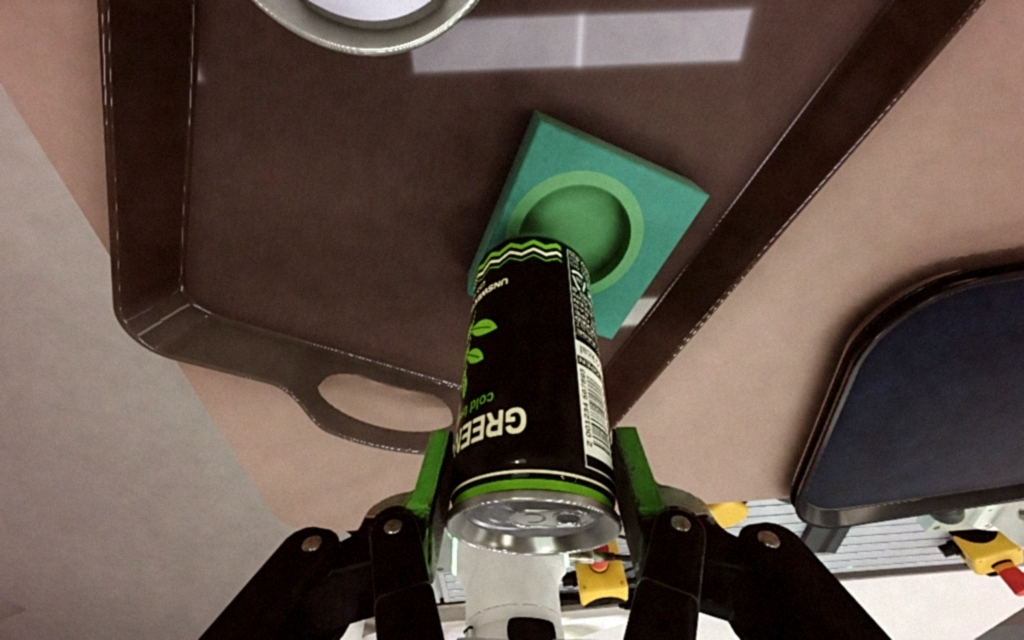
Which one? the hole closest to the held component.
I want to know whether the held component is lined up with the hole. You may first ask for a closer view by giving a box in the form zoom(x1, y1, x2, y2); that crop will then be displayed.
zoom(160, 0, 780, 620)
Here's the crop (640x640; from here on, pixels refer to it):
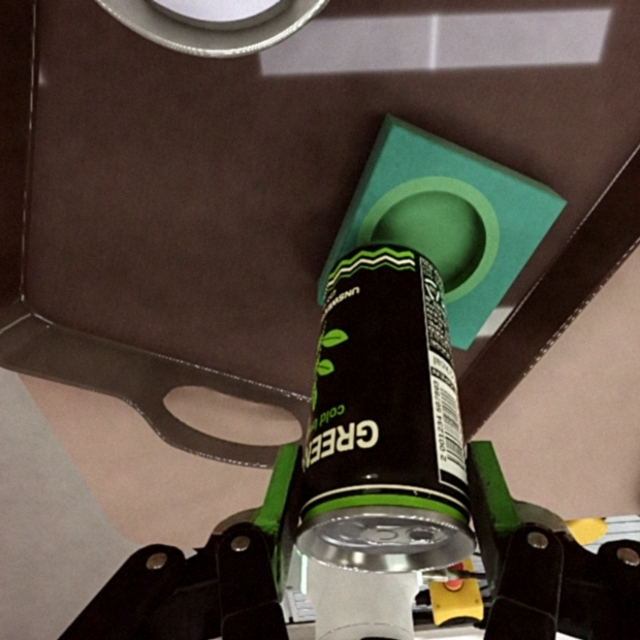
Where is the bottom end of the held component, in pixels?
(383, 276)
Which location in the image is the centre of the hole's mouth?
(427, 248)
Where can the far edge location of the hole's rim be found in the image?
(440, 295)
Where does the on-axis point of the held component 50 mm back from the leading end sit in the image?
(384, 361)
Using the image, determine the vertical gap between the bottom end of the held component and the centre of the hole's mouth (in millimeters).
6.0 mm
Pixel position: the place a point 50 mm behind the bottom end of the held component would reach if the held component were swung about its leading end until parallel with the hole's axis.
(397, 341)
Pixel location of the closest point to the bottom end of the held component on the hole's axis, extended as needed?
(430, 254)
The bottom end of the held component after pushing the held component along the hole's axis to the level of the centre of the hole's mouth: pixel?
(382, 270)
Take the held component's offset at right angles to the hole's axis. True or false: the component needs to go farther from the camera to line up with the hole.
False
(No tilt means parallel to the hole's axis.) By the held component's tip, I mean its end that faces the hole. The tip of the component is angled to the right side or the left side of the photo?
It is angled to the right side.
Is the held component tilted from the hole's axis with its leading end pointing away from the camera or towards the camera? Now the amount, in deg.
towards, 10°
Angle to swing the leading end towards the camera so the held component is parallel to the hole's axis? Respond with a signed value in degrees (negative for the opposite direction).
-10
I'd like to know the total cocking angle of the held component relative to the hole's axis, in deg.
13°
